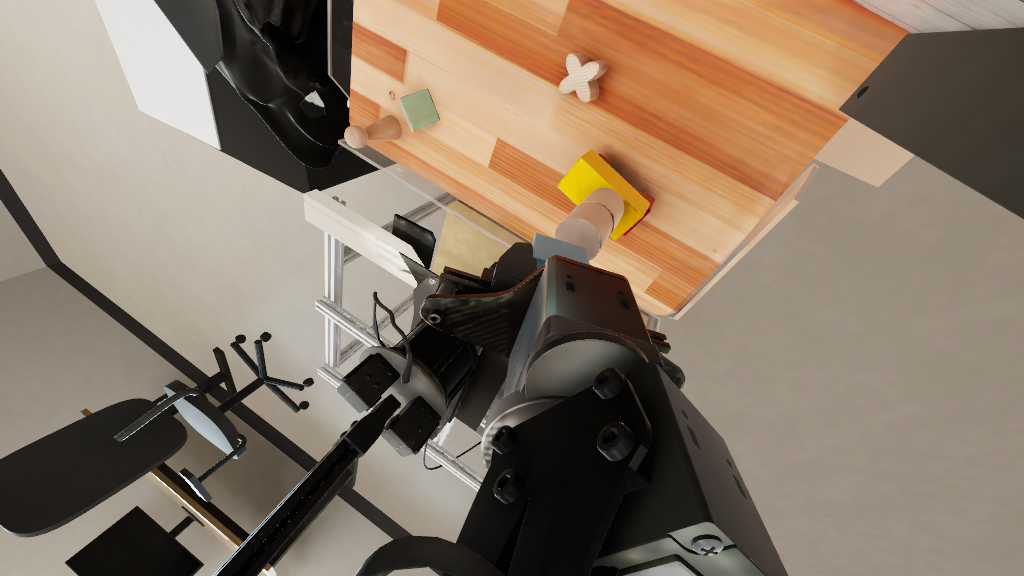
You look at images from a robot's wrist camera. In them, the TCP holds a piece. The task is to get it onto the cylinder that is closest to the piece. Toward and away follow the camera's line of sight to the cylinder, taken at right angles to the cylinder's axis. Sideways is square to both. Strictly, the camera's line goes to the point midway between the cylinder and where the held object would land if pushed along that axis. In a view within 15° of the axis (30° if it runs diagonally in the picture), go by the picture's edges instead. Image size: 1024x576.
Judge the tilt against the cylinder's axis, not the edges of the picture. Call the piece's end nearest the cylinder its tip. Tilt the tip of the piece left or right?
Right

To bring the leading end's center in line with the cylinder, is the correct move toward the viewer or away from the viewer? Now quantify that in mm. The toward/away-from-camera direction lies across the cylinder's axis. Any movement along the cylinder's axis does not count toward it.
3.9 mm toward

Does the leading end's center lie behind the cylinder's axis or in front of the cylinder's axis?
Behind

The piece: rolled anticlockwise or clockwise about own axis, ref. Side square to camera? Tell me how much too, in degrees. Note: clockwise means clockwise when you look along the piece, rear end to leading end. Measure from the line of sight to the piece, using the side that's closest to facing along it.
19 deg clockwise

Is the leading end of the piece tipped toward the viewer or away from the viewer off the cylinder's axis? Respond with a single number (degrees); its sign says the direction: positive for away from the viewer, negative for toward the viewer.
11

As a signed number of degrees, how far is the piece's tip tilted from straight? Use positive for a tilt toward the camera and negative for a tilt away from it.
-11°

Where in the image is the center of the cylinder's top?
(576, 241)

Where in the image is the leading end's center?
(552, 263)

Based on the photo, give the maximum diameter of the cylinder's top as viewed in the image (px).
49

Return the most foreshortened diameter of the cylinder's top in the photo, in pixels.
43

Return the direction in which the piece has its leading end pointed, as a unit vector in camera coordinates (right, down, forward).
[0.10, -0.53, 0.84]

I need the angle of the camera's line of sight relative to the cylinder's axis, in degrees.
30

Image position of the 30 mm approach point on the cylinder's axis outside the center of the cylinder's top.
(559, 264)

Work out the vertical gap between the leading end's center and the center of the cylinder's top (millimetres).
28.6

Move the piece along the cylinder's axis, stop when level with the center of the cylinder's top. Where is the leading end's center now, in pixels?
(568, 242)

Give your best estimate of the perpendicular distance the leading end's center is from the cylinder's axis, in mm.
5.2
